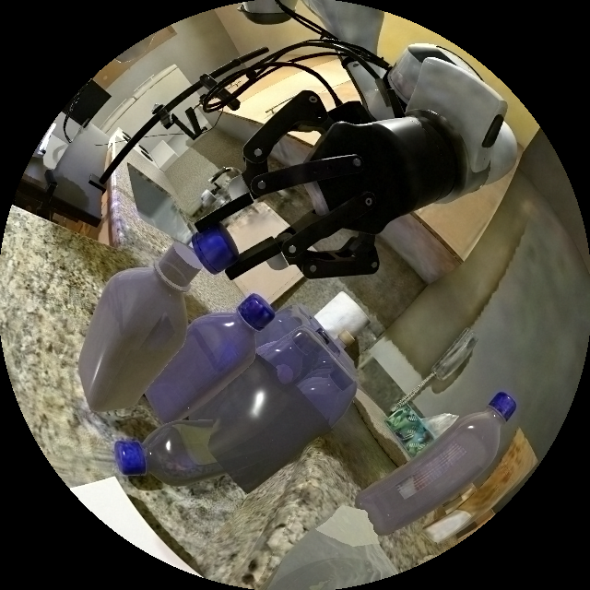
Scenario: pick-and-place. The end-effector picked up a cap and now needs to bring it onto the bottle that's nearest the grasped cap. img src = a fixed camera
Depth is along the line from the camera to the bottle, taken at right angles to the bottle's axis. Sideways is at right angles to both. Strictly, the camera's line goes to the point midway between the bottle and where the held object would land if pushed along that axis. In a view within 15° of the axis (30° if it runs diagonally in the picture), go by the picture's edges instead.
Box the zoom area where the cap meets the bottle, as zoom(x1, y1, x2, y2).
zoom(160, 210, 260, 310)
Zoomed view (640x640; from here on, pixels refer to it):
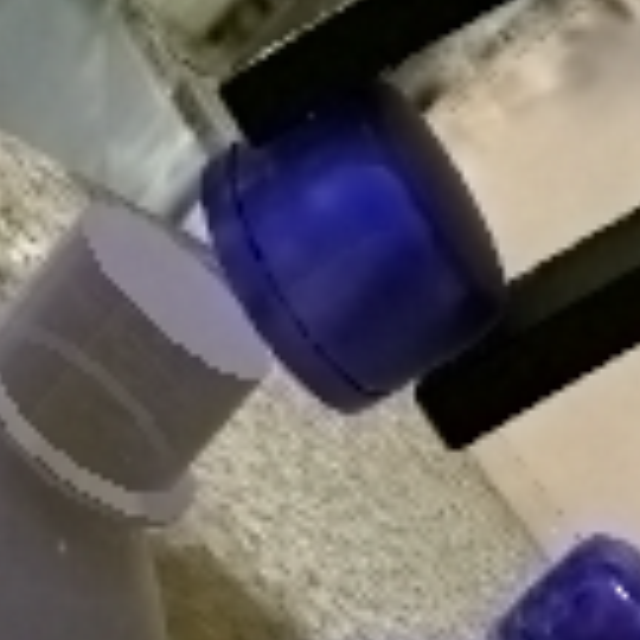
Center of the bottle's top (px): [178, 289]
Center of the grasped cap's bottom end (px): [288, 284]
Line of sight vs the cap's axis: 72°
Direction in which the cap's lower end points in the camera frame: [-0.88, 0.46, 0.03]
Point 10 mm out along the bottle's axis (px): [242, 216]
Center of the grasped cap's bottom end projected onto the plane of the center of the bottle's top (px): [239, 338]
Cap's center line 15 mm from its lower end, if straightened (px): [388, 177]
